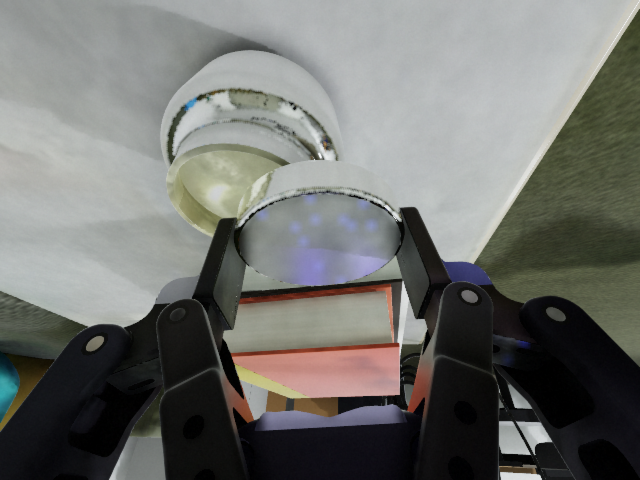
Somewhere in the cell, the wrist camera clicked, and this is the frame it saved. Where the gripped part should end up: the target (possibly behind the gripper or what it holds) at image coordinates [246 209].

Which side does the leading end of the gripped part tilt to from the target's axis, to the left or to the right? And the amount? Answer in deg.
left, 4.5 degrees
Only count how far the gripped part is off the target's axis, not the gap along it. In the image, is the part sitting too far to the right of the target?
Yes
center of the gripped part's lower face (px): [318, 222]
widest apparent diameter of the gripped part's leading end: 160 px
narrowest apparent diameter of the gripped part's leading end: 103 px
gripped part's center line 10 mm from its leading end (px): [319, 243]
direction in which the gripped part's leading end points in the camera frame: [-0.04, -0.82, 0.58]
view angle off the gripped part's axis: 51.4 degrees
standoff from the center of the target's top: 4.5 mm
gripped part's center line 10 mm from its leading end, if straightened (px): [317, 243]
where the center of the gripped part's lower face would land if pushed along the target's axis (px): [319, 214]
